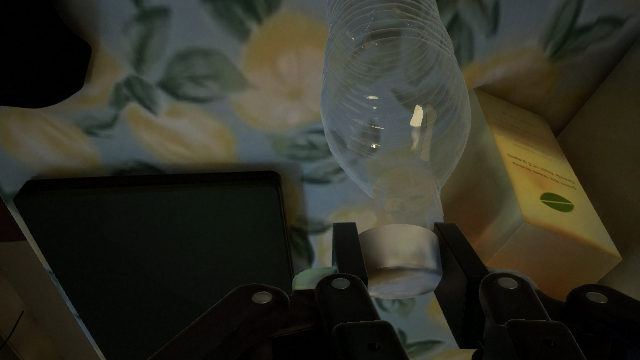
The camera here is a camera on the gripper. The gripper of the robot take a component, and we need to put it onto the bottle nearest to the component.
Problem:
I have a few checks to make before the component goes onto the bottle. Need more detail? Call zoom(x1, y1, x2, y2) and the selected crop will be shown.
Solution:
zoom(310, 140, 510, 340)
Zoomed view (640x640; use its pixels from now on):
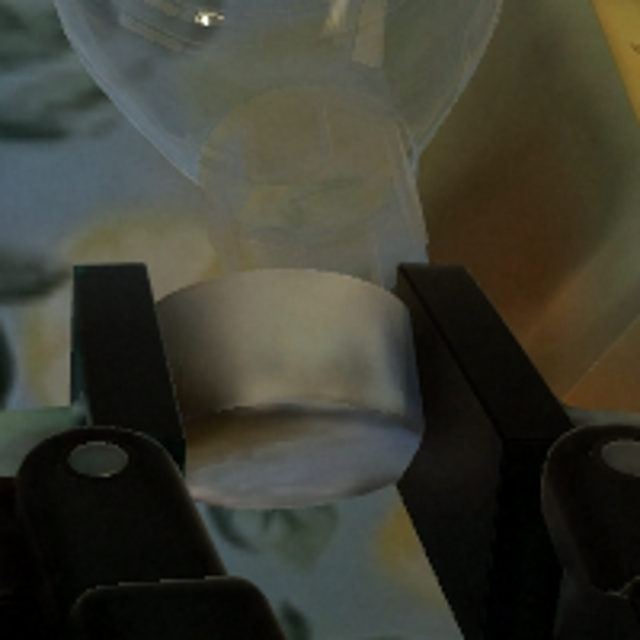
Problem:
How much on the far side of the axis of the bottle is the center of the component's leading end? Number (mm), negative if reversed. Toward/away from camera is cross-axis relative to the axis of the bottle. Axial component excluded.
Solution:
-1.6
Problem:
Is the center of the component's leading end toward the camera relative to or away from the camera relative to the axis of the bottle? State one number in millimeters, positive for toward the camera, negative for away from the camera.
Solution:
1.6
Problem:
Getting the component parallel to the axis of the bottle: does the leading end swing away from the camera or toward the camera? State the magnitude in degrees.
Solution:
away, 19°
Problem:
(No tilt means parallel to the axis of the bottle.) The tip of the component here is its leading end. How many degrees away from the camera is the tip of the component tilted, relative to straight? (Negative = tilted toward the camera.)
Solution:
-19°
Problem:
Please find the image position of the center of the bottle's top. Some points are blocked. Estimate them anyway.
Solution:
[317, 239]
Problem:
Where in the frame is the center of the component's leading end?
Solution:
[269, 328]
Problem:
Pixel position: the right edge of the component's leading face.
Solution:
[414, 316]
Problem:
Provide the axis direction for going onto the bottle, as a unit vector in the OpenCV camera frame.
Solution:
[0.04, -0.63, 0.77]
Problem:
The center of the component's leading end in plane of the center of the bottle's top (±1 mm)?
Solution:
no
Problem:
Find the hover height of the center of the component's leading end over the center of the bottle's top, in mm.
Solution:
13.8 mm
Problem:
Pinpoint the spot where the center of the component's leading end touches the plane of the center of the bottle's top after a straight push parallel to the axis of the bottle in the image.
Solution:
[259, 234]
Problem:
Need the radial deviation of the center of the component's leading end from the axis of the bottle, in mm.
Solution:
6.1 mm
